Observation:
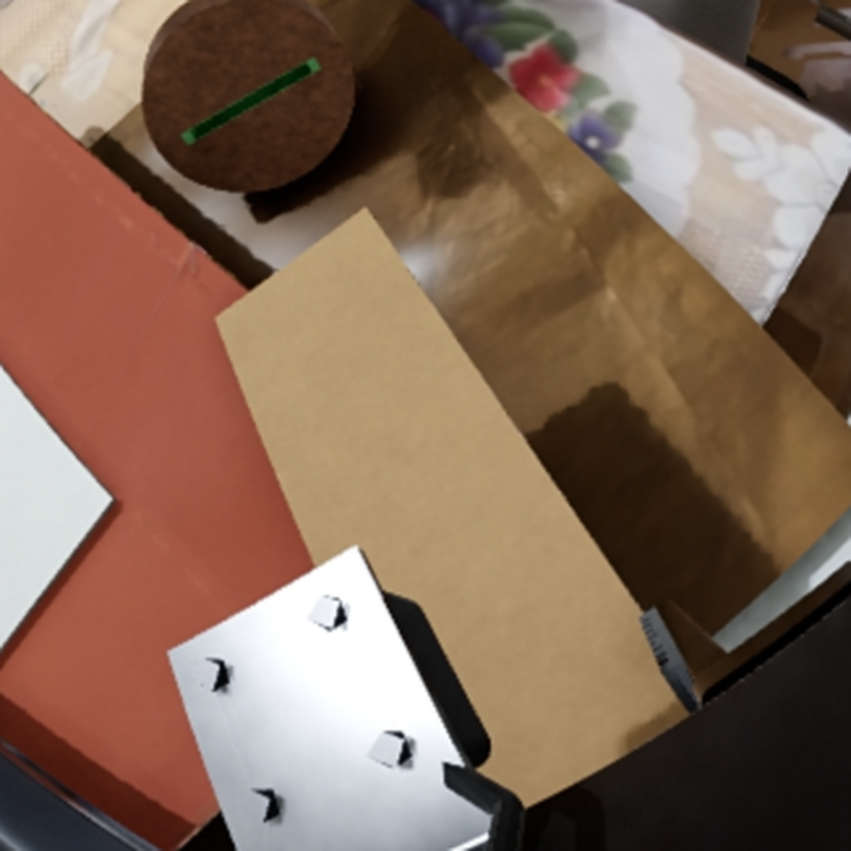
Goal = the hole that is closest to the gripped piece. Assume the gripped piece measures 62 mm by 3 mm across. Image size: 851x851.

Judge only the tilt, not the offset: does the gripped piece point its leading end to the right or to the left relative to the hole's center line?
Left

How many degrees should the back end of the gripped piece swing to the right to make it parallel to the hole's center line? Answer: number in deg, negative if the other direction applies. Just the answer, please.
-8

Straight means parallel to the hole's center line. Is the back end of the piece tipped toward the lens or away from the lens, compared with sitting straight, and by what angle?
Away from the lens, 5°

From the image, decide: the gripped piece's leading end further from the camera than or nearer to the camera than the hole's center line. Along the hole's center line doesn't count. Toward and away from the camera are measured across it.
Nearer

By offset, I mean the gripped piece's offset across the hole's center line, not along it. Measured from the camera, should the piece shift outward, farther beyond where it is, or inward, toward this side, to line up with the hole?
Outward

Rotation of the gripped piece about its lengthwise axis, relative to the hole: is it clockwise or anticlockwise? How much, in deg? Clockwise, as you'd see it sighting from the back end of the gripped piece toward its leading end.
Anticlockwise, 5°

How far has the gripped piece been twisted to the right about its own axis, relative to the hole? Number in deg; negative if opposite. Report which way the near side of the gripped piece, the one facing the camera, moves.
-5
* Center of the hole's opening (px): (249, 101)
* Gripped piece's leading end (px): (291, 265)
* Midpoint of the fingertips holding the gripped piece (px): (544, 736)
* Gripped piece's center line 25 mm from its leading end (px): (317, 317)

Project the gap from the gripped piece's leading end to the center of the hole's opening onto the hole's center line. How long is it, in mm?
Unclear at this size: roughly 121 to 159 mm. A closer look would settle it.
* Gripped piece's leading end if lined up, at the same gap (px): (297, 277)
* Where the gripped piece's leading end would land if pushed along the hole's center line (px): (245, 91)
